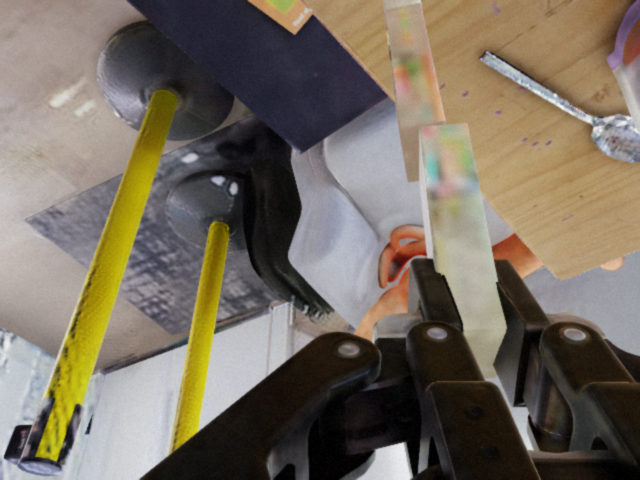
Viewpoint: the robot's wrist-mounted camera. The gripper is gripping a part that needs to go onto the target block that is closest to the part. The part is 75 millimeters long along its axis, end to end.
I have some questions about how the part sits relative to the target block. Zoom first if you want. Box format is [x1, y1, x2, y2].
[220, 50, 550, 380]
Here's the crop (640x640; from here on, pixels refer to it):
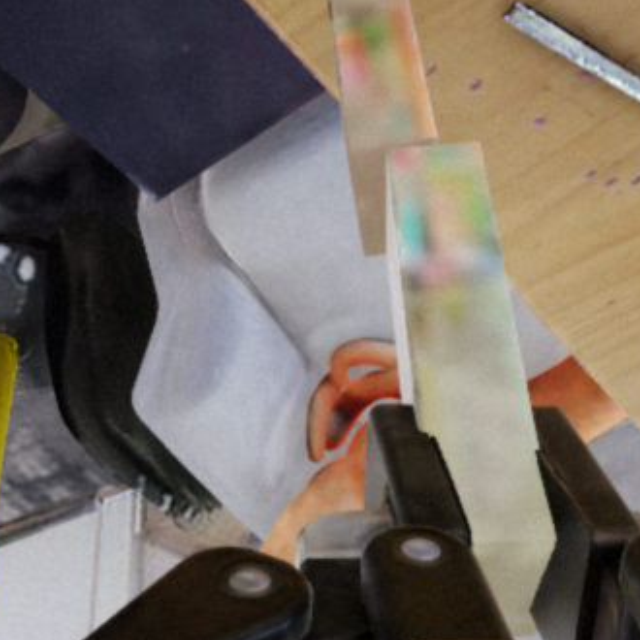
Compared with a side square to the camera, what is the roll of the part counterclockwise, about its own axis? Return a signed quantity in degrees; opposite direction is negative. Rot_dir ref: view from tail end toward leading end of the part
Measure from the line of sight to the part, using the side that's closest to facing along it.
-8
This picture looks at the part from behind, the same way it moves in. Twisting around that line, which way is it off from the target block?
Clockwise.
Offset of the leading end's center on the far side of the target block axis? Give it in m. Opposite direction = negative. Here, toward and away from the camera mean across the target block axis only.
-0.0004
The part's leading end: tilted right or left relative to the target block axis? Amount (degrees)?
1° right
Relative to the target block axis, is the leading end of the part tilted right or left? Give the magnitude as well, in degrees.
1° right
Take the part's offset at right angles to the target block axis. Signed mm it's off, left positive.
-5.2 mm
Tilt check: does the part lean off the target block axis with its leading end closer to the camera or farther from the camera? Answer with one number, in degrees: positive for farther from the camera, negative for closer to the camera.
0
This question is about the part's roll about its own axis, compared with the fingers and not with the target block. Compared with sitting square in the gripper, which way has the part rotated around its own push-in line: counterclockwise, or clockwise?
It has rotated counterclockwise, by 7 degrees.
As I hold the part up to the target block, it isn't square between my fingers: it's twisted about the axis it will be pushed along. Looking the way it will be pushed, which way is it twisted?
Counterclockwise
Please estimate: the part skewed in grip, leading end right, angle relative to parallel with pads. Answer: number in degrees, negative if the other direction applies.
1
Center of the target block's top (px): (398, 200)
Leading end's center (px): (430, 201)
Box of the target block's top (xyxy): [345, 135, 448, 259]
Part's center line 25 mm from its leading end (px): (447, 308)
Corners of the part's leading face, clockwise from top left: (386, 147), (480, 139), (471, 251), (386, 257)
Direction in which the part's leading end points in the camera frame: [0.03, -0.76, 0.65]
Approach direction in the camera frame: [0.01, -0.75, 0.66]
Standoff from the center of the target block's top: 0.0021 m
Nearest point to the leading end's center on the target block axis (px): (400, 208)
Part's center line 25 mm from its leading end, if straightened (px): (450, 307)
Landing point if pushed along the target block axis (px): (429, 193)
